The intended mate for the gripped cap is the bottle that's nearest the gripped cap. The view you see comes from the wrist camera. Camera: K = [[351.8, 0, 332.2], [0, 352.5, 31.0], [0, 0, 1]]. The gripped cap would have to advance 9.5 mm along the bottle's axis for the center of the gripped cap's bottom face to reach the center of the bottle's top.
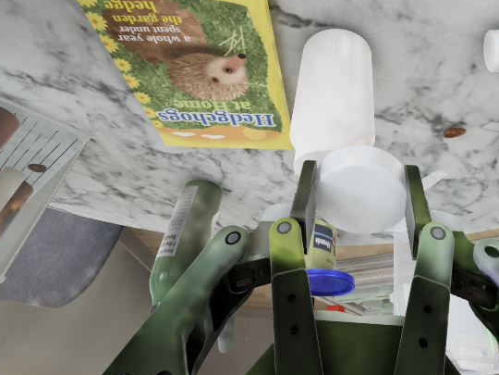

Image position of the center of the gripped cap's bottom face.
[360, 180]

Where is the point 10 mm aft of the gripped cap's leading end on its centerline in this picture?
[360, 196]

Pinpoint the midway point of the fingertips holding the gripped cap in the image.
[360, 174]

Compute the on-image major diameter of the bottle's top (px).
74 px

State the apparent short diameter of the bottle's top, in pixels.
37 px

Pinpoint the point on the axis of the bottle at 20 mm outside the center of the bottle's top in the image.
[328, 207]

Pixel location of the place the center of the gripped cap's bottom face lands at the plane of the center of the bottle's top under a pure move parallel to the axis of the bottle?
[360, 163]

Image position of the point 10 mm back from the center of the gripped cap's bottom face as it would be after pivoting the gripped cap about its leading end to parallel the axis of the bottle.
[361, 200]

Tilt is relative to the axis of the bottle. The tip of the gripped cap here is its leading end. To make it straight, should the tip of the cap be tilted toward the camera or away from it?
The tip should be tilted 16.6° toward the camera.

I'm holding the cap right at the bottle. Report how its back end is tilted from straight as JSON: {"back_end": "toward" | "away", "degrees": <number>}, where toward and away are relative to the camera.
{"back_end": "toward", "degrees": 16.6}

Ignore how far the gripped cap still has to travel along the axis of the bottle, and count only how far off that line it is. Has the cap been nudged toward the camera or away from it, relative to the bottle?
Toward it

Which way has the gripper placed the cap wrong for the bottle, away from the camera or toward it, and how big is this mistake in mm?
Toward the camera, 8.6 mm.

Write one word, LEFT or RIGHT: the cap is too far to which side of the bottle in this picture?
RIGHT

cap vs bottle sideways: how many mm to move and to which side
16.6 mm, left

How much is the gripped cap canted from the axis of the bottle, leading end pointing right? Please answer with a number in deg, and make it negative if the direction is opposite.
1.5
